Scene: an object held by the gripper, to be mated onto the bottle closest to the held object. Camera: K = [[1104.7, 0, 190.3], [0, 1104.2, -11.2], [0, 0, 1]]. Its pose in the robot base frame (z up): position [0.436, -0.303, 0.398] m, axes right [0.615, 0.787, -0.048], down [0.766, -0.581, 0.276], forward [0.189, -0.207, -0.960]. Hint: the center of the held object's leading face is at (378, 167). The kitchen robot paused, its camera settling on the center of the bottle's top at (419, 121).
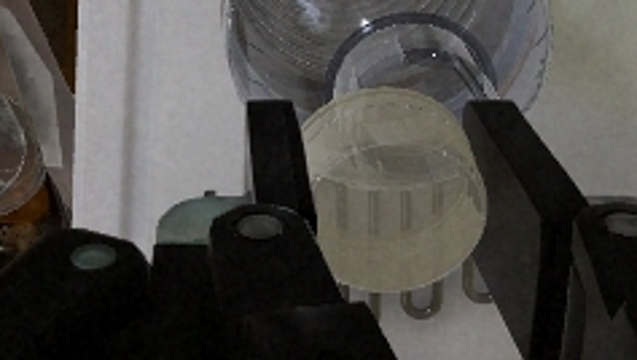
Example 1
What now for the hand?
Swing the object's back end 9° toward the viewer, pivoting on its leading end. Shift the object 8.1 mm to the right and 1.9 mm toward the viewer. Then guide it straight on.
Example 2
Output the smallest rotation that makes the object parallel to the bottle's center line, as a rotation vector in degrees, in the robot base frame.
[-3, -8, 0]
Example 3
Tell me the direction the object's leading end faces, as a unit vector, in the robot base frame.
[-0.14, 0.05, -0.99]
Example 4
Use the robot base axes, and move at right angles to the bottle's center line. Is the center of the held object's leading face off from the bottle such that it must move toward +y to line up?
yes
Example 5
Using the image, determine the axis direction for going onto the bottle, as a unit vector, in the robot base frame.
[0.00, 0.00, -1.00]
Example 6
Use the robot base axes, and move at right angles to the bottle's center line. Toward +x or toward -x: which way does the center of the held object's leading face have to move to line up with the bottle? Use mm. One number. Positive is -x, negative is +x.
-0.8
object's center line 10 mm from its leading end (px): (389, 206)
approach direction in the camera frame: [0.05, -0.28, 0.96]
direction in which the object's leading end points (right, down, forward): [0.00, -0.41, 0.91]
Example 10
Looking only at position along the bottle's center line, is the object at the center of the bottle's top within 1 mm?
no
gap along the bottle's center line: 7.5 mm
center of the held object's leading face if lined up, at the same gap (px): (427, 140)
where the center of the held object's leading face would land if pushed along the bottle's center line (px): (372, 146)
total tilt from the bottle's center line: 9°
